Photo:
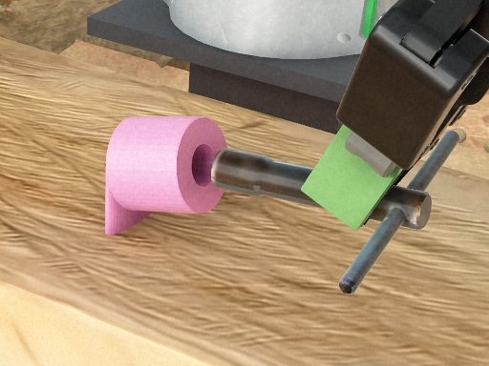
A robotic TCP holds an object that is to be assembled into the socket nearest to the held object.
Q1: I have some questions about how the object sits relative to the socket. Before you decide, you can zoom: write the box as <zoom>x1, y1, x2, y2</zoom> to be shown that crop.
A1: <zoom>150, 40, 350, 240</zoom>
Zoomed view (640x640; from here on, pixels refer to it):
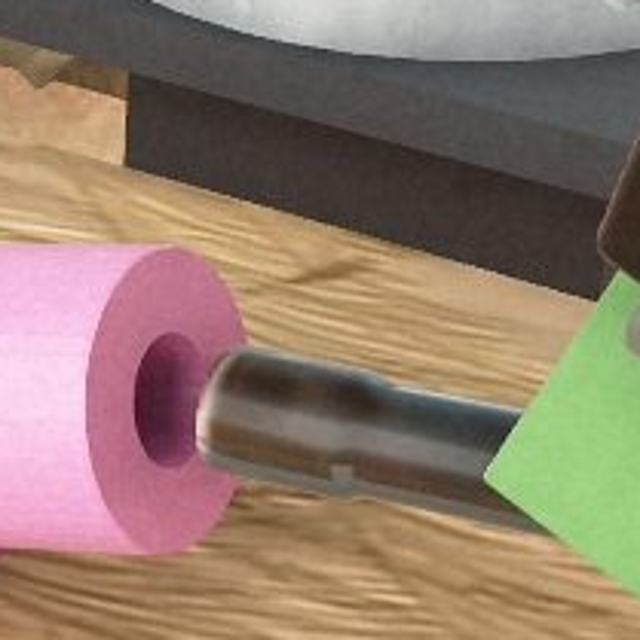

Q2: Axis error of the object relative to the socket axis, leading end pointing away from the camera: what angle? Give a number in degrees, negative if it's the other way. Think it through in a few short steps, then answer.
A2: If it were straight, the object would be seen about 58° from end-on
It's seen about 63° from end-on
Its tail end leans 63 - 58 = 5° further from the camera, so its leading end points nearer to the camera
So: -5

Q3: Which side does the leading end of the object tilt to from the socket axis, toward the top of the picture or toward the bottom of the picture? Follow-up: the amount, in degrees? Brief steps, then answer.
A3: Leading end at [225, 407]
30 mm back along its center line: [470, 459]
If it were straight, that would be at [463, 414]
The difference has a component of 45.0 px toward the bottom of the picture
At about 9.3 px/mm, that's 45.0 / 9.3 = 4.8 mm
Its tail end leans asin(4.8 / 30) = 9° that way, so its leading end points toward the top of the picture
So: 9° up

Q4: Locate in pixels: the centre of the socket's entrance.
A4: [171, 400]

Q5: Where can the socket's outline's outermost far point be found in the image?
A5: [208, 401]

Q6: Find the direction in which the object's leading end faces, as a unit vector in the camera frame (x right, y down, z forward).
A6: [-0.88, -0.19, 0.43]

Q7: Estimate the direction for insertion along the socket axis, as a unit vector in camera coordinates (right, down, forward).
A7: [-0.85, -0.03, 0.52]

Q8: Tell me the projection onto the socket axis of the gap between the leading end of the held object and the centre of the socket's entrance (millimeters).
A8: 8.3

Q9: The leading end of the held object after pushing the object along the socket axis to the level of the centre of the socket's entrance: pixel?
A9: [163, 405]

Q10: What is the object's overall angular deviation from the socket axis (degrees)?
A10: 11
